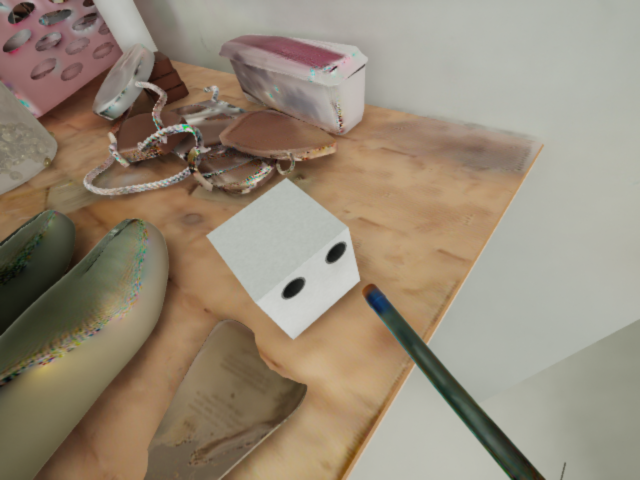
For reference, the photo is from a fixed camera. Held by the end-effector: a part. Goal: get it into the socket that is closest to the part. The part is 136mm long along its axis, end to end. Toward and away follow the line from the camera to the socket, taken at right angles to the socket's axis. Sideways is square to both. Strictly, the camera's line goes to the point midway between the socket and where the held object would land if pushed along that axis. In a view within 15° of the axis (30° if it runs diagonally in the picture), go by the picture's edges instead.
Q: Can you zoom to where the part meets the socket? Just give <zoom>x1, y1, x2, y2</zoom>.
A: <zoom>300, 220, 440, 360</zoom>
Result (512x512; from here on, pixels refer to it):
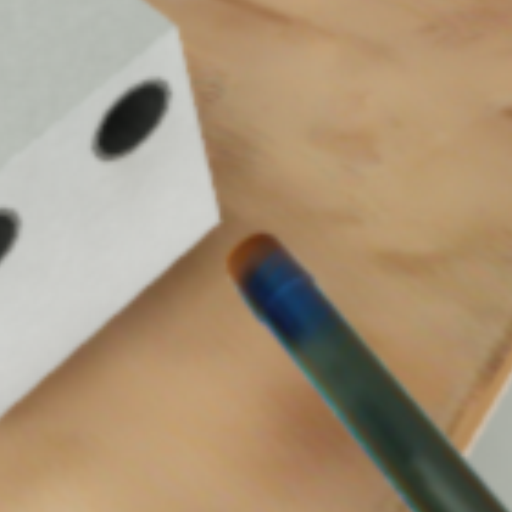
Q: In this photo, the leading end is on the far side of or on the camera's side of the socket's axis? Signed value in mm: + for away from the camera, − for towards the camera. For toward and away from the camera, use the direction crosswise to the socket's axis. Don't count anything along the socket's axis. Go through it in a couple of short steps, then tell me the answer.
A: Leading end at (245,248), socket at (132,120)
Gap along the axis ≈ 21.4 mm
Pushed straight in, it lands at (137,149)
Its miss has a component of 23.1 px away from the camera
Scale that way ≈ 3.5 px/mm
Offset = 23.1 / 3.5 = 6.6 mm
Answer: 6.6
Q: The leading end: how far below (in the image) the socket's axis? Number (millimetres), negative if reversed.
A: 2.5
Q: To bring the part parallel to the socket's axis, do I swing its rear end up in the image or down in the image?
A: up
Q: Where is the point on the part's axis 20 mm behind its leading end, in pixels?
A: (345,370)
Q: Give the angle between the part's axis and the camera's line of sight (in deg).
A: 65
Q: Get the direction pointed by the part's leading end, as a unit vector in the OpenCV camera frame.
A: [-0.49, -0.62, 0.61]
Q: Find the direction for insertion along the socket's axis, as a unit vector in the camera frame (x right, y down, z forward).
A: [-0.62, -0.56, 0.55]
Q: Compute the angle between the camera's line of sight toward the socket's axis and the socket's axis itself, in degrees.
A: 61
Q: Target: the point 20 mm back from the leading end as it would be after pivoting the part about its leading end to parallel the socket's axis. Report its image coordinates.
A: (363,357)
